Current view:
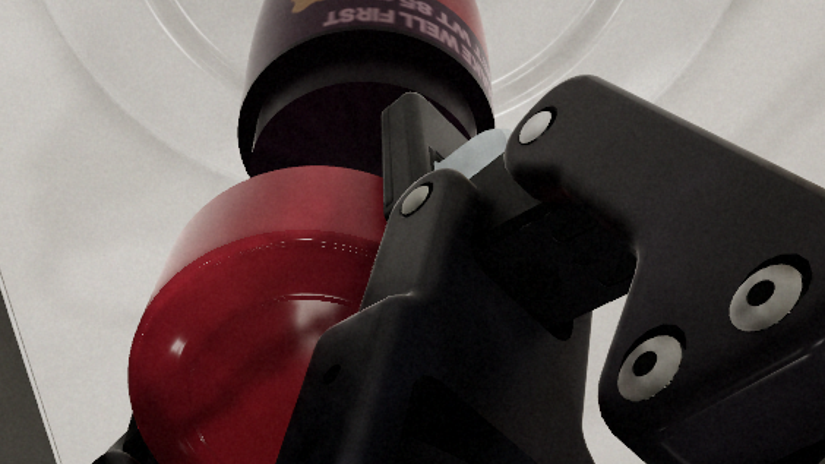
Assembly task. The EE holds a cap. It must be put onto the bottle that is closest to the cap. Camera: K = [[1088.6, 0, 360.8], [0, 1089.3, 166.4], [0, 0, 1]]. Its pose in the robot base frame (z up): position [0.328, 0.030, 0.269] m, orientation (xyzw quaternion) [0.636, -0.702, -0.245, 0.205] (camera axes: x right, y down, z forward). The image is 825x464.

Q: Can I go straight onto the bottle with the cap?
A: No. Swing the cap's tail end 13° to the far side, pivoting on its leading end. Shift the cap 6 mm right and 3 mm to the far side. Then push it straight on.

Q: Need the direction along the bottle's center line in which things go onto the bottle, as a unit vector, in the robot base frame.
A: [0.00, 0.00, -1.00]

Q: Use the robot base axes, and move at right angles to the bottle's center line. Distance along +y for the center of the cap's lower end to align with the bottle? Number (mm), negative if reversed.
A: -5

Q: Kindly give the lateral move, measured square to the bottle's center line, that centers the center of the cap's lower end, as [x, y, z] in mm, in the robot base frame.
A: [-4.3, -5.2, 0.0]

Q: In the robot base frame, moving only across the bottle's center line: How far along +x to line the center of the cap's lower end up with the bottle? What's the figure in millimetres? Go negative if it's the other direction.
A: -4

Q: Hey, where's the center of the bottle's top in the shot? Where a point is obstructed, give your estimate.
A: (364, 178)

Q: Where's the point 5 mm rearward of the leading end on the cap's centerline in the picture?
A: (320, 331)

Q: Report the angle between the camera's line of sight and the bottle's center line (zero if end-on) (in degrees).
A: 38°

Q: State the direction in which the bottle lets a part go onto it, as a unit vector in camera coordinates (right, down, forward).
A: [0.02, -0.60, 0.80]

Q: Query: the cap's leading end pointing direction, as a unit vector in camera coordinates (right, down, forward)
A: [0.04, -0.41, 0.91]

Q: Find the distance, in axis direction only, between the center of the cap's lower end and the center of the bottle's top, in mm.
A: 38 mm

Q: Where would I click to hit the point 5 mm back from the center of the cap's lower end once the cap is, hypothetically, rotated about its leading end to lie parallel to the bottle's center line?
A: (320, 338)

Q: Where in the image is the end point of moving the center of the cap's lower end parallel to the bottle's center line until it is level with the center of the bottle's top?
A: (333, 161)
